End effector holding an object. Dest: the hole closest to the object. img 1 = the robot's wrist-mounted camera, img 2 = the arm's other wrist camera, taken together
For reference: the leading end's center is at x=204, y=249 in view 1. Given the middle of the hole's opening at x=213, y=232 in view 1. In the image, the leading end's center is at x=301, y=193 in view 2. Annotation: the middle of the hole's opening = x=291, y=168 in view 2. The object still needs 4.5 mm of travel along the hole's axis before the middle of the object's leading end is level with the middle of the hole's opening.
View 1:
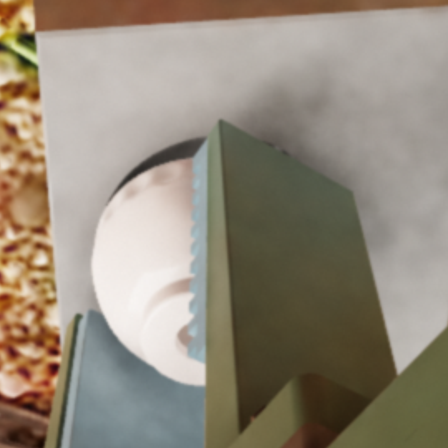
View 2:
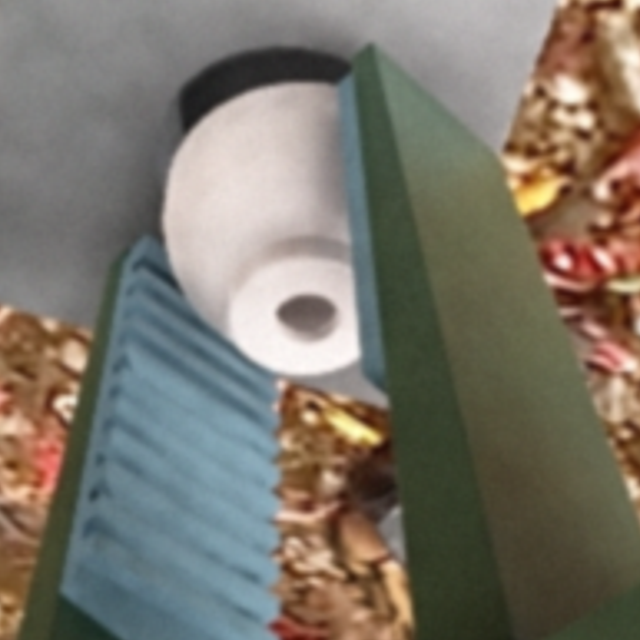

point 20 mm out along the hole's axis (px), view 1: x=233, y=310
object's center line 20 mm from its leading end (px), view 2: x=305, y=302
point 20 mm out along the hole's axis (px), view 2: x=267, y=263
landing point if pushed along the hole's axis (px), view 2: x=306, y=174
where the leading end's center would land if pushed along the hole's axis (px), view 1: x=200, y=232
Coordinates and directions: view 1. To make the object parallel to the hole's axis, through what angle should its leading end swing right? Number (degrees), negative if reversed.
-8.9
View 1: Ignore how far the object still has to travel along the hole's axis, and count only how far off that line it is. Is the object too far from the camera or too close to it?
Too close to the camera, by 0.6 mm.
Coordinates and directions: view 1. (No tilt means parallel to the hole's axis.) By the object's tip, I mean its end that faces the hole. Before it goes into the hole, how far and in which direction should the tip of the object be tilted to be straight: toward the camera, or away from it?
2.8° toward the camera
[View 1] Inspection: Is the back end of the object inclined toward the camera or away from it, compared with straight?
The back end is inclined 2.8° toward the camera.
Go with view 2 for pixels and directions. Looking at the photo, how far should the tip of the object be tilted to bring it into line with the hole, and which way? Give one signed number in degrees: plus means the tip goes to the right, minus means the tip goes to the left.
9.3°
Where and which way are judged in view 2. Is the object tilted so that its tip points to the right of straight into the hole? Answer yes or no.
no
